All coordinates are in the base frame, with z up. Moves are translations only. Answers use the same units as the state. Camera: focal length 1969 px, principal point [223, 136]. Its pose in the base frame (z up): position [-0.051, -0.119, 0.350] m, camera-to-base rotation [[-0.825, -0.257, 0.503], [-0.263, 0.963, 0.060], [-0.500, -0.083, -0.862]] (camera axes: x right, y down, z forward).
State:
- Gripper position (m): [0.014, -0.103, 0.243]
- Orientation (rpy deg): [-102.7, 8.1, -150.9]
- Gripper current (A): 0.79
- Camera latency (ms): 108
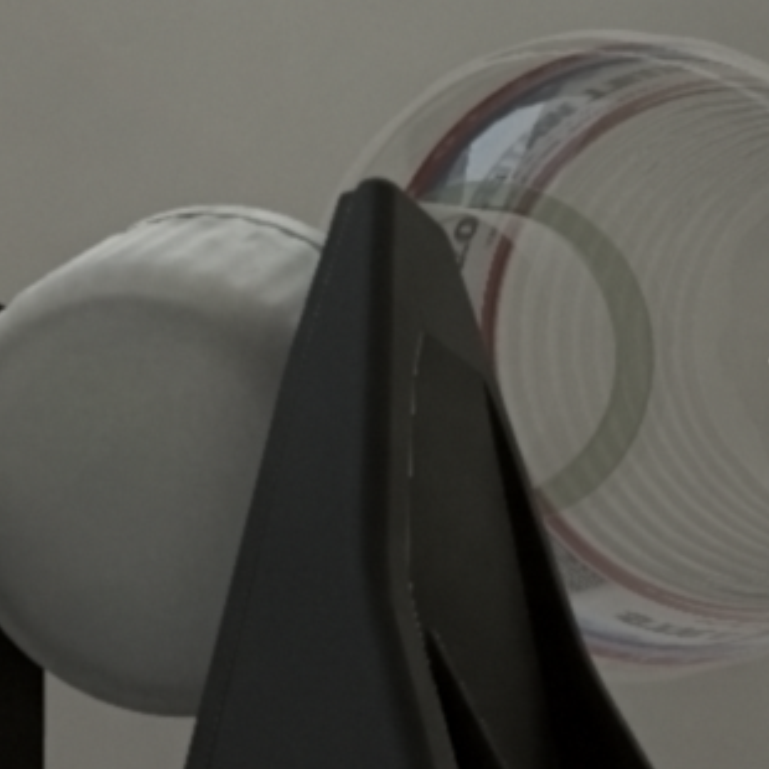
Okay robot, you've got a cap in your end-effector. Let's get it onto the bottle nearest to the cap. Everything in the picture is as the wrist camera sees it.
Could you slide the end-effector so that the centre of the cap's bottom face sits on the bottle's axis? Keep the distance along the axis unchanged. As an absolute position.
[0.017, -0.106, 0.243]
